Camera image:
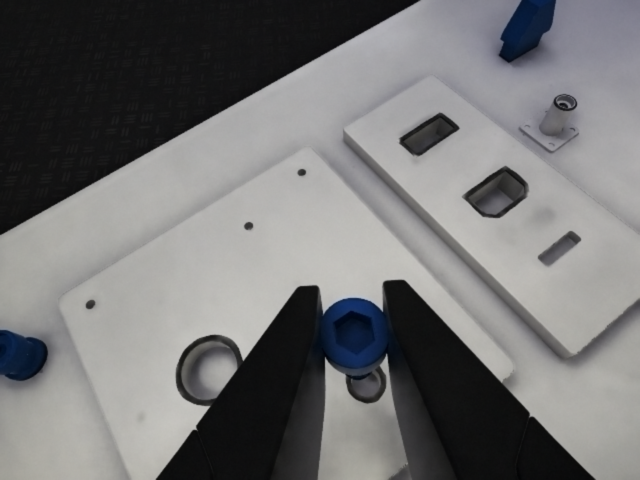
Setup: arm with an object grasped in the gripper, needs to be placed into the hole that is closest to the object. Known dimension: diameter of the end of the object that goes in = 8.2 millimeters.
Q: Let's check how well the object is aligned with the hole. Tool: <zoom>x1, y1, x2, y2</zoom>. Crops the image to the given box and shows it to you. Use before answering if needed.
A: <zoom>300, 320, 410, 430</zoom>
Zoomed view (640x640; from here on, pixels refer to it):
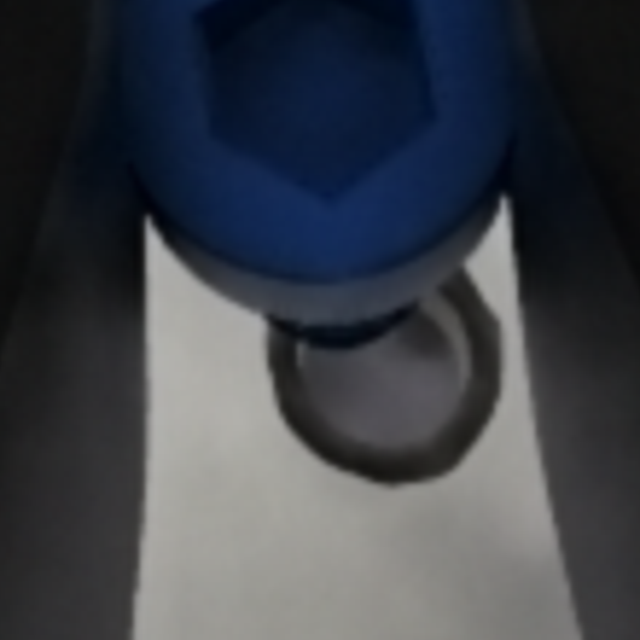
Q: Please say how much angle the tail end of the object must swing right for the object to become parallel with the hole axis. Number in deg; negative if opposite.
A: 1
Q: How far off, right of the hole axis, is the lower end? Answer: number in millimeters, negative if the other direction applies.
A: -3
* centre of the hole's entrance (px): (383, 354)
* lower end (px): (331, 244)
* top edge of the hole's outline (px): (379, 265)
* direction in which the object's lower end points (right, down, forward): [0.10, 0.46, 0.88]
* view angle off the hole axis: 8°
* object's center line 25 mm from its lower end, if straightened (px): (333, 92)
